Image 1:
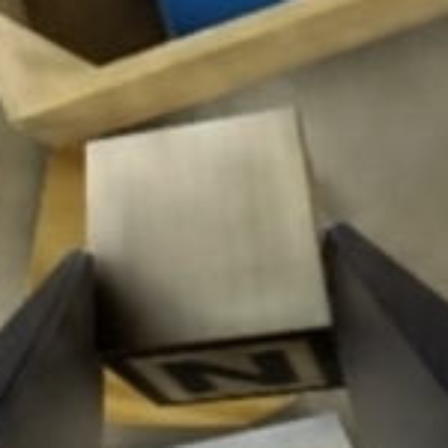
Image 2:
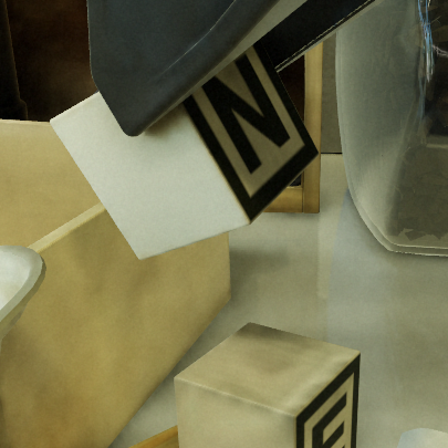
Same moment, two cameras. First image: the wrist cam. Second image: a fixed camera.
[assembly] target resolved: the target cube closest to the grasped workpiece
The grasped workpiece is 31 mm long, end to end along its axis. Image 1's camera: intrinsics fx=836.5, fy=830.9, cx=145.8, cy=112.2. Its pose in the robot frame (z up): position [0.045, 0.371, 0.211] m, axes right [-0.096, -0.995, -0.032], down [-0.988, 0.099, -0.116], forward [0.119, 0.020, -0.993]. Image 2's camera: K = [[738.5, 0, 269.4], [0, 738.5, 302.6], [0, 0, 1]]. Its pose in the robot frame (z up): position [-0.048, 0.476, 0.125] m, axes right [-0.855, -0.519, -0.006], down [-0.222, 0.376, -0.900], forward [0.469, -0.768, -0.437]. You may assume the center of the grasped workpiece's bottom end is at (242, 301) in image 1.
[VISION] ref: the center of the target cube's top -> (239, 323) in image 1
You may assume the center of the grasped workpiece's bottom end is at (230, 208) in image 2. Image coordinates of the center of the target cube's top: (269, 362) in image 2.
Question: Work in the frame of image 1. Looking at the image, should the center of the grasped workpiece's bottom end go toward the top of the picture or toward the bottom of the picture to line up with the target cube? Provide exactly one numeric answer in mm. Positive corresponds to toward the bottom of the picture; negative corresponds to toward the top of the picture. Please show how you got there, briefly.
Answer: Leading end at (242, 301), target cube at (239, 323)
Gap along the axis ≈ 33.2 mm
Pushed straight on, it lands at (228, 282)
Its miss has a component of 40.7 px toward the top of the picture
Scale that way ≈ 5.26 px/mm
Offset = 40.7 / 5.26 = 7.7 mm
Answer: 7.7
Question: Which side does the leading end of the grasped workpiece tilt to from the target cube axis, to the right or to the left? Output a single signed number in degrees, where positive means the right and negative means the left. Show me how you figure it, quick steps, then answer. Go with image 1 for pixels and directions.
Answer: Leading end at (242, 301)
30 mm back along its center line: (200, 225)
If it were straight, that would be at (263, 328)
The difference has a component of 60.1 px to the left
At about 8.27 px/mm, that's 60.1 / 8.27 = 7.3 mm
Its rear end leans asin(7.3 / 30) = 14° that way, so its leading end points to the right
Answer: 14
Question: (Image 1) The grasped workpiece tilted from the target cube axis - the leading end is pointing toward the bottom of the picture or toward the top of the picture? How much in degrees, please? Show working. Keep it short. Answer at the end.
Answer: Leading end at (242, 301)
30 mm back along its center line: (200, 225)
If it were straight, that would be at (263, 328)
The difference has a component of 100.6 px toward the top of the picture
At about 8.33 px/mm, that's 100.6 / 8.33 = 12.1 mm
Its rear end leans asin(12.1 / 30) = 24° that way, so its leading end points toward the bottom of the picture
Answer: Down, 24 degrees
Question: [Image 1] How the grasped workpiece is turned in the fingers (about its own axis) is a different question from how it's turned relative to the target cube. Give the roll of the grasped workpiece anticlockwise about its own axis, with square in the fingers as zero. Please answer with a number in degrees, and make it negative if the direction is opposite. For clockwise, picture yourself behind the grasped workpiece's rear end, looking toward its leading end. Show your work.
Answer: Across its leading end, its midline runs from (152, 313) to (337, 288)
Square in the fingers, that would run from (152, 314) to (337, 287)
So it's rolled about 1° clockwise
Answer: -1
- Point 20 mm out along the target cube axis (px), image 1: (249, 339)
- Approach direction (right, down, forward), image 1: [0.03, 0.12, 0.99]
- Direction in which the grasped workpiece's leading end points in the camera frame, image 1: [0.27, 0.50, 0.82]
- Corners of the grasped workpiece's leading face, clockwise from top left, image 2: (139, 262), (214, 194), (321, 154), (251, 226)
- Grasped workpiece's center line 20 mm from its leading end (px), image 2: (177, 116)
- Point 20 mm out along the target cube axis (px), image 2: (269, 275)
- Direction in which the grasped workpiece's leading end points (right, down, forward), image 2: [0.47, 0.81, 0.34]
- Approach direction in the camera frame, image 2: [0.01, 0.90, 0.44]
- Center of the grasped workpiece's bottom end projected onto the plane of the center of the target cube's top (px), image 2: (235, 355)
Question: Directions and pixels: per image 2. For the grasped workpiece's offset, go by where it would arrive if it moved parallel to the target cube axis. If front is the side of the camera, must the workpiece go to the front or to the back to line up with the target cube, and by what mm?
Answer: To the front, 3.2 mm.
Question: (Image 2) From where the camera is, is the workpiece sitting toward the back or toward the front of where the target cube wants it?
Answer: back
